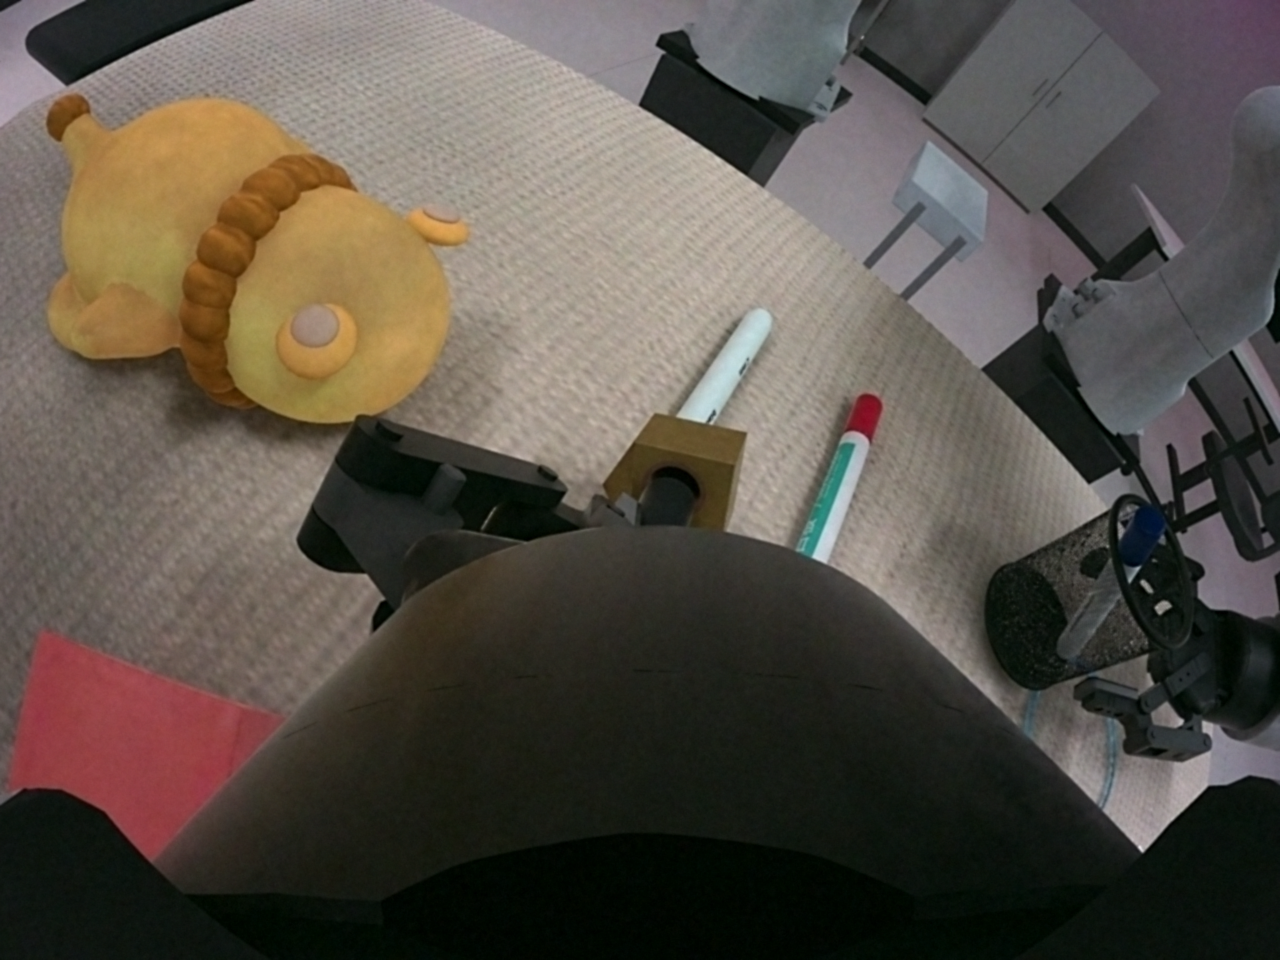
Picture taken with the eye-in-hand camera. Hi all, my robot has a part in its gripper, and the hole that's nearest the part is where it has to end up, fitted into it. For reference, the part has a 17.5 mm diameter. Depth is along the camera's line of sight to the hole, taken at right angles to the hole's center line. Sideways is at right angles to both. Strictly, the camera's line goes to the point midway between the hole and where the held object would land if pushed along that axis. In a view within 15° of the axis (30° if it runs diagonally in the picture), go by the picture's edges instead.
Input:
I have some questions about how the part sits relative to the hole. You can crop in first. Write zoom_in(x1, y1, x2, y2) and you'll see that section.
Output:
zoom_in(620, 460, 720, 560)
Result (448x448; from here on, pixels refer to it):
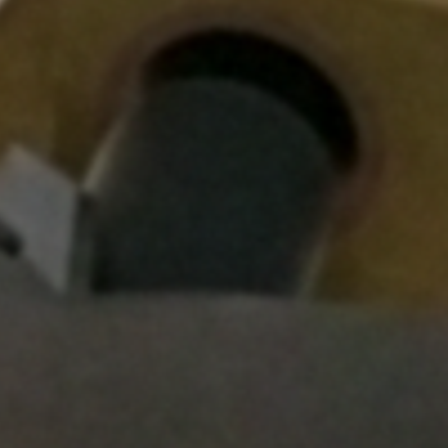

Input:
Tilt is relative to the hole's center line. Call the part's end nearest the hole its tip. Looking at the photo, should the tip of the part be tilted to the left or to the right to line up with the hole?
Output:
To the right.

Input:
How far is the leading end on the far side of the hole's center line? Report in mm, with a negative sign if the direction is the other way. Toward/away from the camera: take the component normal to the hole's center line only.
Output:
0.3

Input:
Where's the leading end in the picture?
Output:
(222, 175)

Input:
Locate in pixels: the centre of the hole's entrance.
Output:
(240, 136)

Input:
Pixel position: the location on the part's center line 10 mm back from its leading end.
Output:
(191, 249)

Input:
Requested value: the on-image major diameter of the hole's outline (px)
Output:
245

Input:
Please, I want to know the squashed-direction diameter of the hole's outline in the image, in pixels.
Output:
199

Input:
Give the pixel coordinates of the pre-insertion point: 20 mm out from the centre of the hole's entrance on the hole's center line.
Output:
(161, 286)

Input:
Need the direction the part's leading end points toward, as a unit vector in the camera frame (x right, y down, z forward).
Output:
[0.26, -0.50, 0.83]

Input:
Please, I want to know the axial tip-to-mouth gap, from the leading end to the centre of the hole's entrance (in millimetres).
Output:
5.0

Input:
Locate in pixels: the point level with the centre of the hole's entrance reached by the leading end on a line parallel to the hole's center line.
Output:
(240, 139)

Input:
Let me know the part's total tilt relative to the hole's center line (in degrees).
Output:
3
